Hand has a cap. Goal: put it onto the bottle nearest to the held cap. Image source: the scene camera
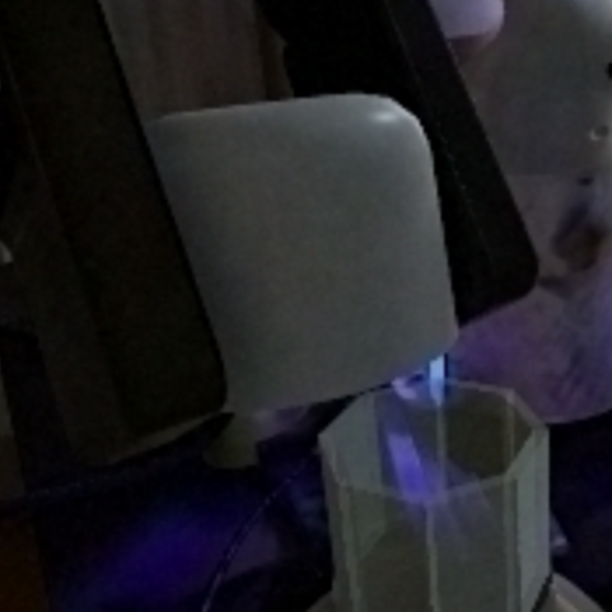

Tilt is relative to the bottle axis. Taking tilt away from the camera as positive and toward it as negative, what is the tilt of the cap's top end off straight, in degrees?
+10°

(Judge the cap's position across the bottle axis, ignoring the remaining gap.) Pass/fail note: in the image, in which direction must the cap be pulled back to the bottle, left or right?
Right

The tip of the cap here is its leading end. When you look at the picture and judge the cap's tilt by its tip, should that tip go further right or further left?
The tip should go further left.

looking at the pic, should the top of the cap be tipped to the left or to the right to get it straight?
right

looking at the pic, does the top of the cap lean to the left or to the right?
left
